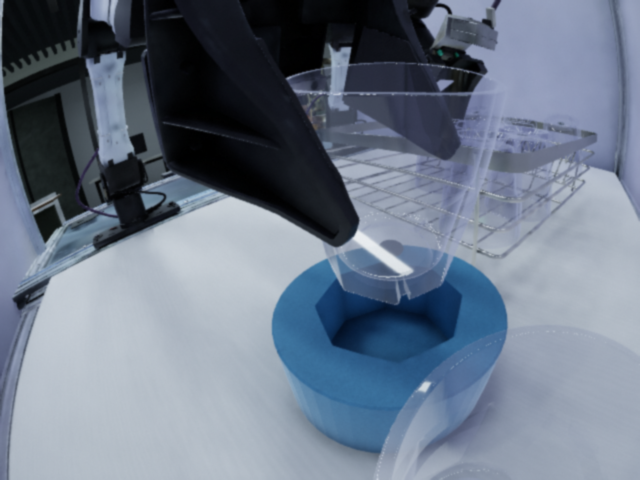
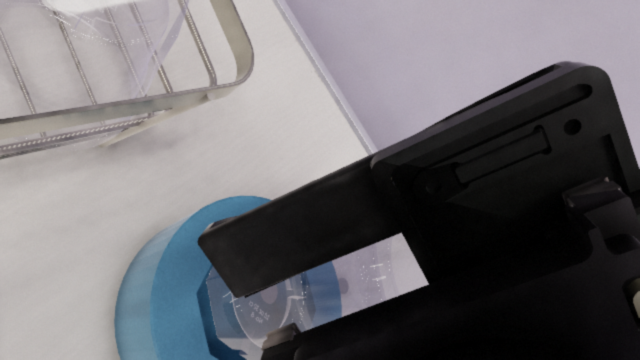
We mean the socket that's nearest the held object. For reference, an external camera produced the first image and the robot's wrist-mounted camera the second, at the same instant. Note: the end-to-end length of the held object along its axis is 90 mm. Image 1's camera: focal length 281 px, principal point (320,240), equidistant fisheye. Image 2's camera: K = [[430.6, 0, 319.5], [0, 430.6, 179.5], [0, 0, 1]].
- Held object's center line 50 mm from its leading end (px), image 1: (391,167)
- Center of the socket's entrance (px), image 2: (261,302)
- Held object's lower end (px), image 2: (256,292)
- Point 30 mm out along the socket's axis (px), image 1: (389,251)
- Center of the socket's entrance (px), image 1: (389,302)
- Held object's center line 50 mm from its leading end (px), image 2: (340,279)
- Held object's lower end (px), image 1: (388,254)

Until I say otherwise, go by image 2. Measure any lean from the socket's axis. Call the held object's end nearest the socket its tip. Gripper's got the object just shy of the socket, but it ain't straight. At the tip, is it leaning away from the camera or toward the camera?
Toward

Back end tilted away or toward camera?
away
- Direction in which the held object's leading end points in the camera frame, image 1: [0.12, 0.75, 0.65]
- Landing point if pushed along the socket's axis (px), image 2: (237,296)
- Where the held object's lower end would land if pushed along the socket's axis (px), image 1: (389,283)
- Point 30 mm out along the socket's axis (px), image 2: (295,296)

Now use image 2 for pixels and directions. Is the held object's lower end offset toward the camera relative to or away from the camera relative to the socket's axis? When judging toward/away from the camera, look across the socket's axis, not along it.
Toward

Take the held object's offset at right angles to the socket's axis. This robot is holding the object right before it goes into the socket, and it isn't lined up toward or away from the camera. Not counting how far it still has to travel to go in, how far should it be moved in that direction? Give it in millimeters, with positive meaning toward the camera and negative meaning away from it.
-15.2 mm
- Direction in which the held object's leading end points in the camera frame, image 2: [-0.81, 0.26, 0.52]

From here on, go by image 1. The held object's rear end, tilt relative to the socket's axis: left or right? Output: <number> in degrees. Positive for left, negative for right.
-3.5
